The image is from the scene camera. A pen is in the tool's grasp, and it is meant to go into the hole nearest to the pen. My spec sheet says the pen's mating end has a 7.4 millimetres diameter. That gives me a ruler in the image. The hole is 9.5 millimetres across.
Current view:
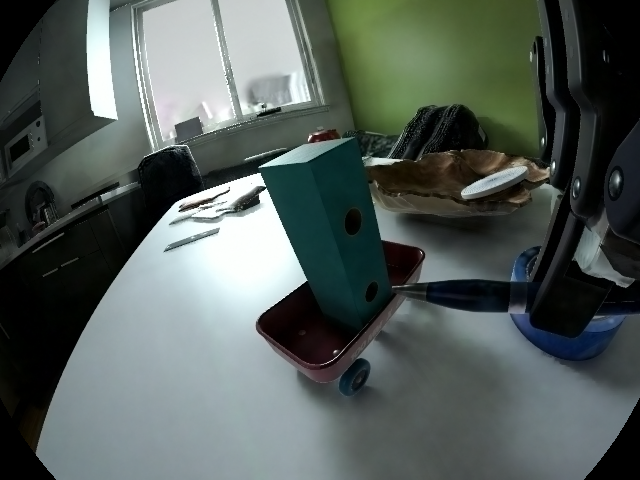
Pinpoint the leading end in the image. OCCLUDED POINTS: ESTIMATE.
(392, 289)
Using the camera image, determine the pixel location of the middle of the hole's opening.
(371, 291)
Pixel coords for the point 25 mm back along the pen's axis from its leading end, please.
(454, 294)
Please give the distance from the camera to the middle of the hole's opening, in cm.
10.7 cm
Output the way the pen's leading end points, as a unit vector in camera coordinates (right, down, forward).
[-0.76, 0.01, 0.66]
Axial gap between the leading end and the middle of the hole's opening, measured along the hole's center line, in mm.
11 mm
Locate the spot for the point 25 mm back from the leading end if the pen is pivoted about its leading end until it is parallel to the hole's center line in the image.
(451, 307)
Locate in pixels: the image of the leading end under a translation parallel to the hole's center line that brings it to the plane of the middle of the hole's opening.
(370, 281)
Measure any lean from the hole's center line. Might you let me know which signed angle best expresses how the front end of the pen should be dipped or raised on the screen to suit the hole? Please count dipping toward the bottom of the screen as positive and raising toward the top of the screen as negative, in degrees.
-11°
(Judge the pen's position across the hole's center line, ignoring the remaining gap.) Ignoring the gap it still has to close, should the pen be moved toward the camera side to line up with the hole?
No
